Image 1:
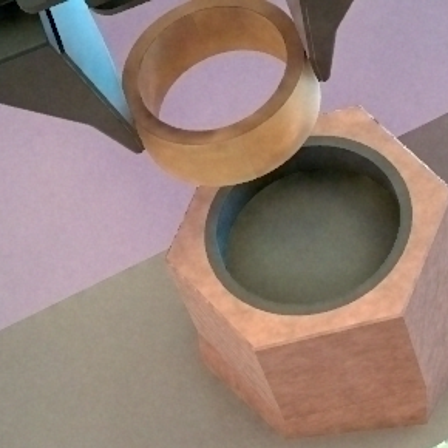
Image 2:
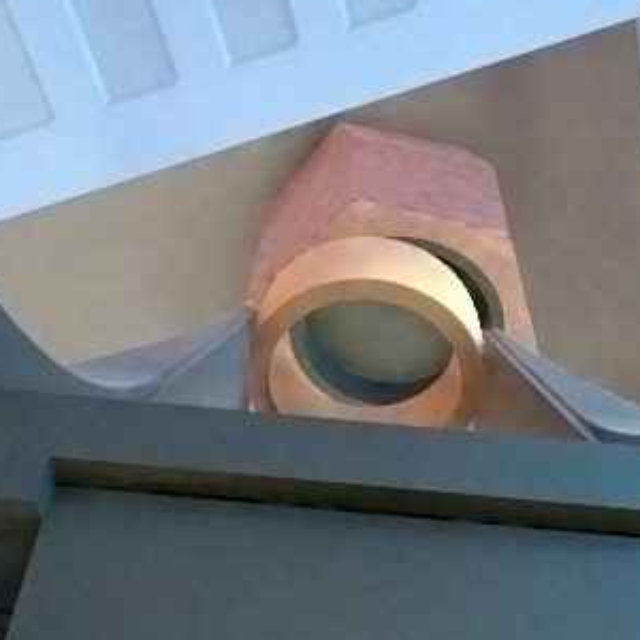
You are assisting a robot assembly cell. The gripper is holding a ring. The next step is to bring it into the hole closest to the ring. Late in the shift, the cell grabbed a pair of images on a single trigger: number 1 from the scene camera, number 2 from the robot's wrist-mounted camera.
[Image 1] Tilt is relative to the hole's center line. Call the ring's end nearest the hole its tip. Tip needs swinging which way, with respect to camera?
Away from the camera.
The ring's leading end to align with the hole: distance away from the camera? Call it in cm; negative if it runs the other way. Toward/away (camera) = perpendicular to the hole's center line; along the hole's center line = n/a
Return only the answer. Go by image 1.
-1.69
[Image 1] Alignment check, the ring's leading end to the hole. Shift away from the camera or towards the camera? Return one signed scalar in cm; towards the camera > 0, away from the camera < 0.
1.69
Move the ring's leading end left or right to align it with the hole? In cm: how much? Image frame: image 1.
Right, 0.71 cm
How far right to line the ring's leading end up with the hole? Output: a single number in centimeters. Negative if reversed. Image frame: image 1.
0.71
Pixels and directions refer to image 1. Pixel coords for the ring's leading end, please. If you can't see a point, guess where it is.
(230, 110)
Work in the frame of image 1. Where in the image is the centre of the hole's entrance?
(307, 223)
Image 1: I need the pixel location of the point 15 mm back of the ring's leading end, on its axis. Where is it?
(212, 69)
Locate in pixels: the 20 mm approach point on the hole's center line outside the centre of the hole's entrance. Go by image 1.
(290, 175)
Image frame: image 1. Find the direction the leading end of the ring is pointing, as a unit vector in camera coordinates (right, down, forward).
[0.21, 0.53, 0.82]
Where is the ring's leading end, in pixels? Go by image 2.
(368, 335)
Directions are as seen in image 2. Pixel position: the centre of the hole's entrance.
(396, 332)
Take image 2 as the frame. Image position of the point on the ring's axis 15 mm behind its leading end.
(364, 381)
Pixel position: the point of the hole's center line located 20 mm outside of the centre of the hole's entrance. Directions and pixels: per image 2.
(397, 387)
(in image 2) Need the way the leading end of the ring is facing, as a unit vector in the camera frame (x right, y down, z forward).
[0.04, -0.53, 0.85]
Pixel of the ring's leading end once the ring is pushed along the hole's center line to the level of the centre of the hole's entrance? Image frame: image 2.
(370, 263)
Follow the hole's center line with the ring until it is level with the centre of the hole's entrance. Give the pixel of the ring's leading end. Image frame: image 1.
(256, 177)
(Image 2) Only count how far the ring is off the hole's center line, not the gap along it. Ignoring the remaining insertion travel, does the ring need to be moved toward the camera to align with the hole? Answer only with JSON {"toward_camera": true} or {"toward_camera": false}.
{"toward_camera": false}
